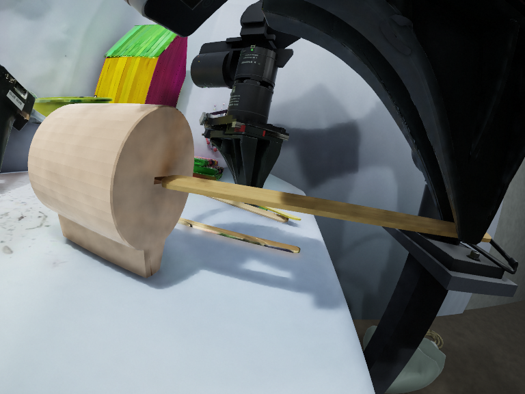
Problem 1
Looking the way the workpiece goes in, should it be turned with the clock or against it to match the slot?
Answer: With it

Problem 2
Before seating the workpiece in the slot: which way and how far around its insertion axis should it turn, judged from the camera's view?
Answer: clockwise 15°

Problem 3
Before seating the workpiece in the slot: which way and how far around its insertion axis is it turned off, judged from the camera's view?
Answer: counterclockwise 15°

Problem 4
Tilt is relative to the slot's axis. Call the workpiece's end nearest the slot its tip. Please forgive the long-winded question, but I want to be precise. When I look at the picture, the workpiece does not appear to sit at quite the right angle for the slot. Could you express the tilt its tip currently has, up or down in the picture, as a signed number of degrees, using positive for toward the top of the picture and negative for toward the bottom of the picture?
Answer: -3°

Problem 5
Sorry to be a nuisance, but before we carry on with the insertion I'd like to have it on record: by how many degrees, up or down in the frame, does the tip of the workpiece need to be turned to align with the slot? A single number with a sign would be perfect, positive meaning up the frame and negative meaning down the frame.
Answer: +3°
